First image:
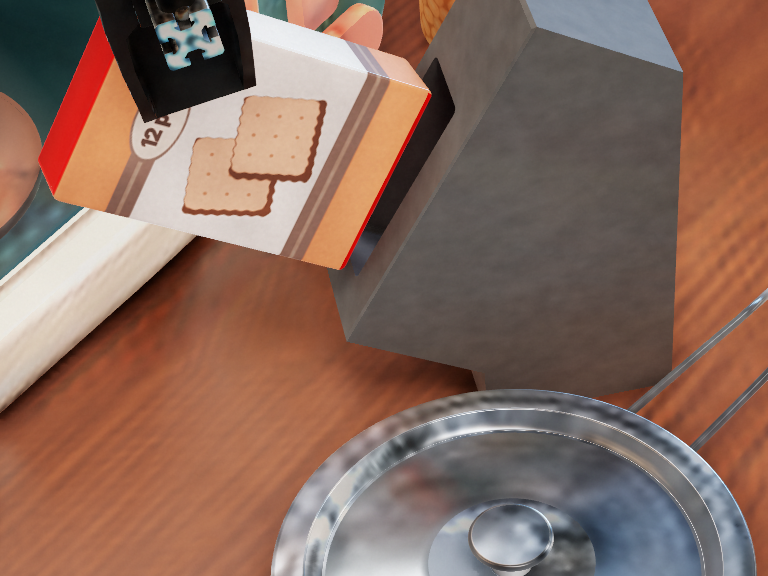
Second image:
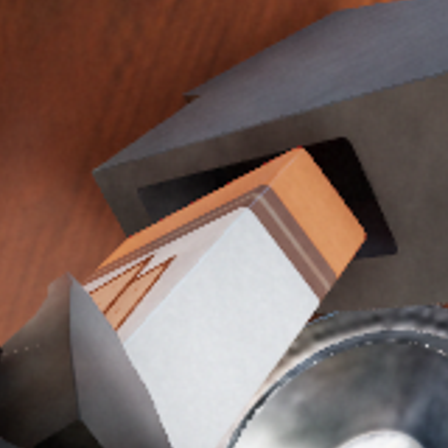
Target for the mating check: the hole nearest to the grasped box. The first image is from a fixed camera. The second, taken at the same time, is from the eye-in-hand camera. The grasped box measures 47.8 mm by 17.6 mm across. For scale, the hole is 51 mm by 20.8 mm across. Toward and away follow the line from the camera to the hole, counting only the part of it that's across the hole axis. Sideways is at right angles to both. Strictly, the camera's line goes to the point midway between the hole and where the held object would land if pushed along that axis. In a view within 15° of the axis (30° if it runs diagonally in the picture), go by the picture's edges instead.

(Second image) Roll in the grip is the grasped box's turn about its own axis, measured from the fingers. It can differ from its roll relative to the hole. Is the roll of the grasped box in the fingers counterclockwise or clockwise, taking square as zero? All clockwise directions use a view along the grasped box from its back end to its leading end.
counterclockwise

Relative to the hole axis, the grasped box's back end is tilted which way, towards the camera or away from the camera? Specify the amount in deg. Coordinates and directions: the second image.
1 deg towards

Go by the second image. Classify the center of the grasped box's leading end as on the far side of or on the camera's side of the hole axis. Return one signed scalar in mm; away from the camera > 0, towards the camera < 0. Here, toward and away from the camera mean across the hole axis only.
1

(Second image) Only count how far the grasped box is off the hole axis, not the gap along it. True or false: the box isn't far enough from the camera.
False

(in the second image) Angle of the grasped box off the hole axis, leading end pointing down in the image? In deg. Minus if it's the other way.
-5

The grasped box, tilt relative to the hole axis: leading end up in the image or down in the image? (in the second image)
up

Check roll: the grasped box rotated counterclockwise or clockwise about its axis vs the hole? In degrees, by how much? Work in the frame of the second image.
11 deg counterclockwise

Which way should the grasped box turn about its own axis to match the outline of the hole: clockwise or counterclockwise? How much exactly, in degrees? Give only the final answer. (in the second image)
11 deg clockwise
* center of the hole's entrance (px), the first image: (395, 168)
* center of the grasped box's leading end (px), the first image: (376, 166)
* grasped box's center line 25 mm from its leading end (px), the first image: (281, 139)
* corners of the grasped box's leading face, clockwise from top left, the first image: (408, 58), (435, 93), (344, 273), (320, 233)
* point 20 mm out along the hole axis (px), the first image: (317, 147)
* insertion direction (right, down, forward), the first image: [0.88, 0.21, 0.43]
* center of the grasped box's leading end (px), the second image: (238, 234)
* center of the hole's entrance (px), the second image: (254, 217)
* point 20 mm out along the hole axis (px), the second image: (184, 281)
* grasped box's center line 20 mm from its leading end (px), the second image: (173, 307)
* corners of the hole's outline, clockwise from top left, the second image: (134, 188), (347, 135), (400, 254), (184, 280)
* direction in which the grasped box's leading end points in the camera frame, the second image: [0.52, -0.57, 0.64]
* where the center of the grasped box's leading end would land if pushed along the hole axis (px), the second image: (253, 220)
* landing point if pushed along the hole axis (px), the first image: (395, 171)

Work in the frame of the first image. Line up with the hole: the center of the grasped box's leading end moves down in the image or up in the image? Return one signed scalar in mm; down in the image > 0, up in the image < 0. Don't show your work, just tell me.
-1
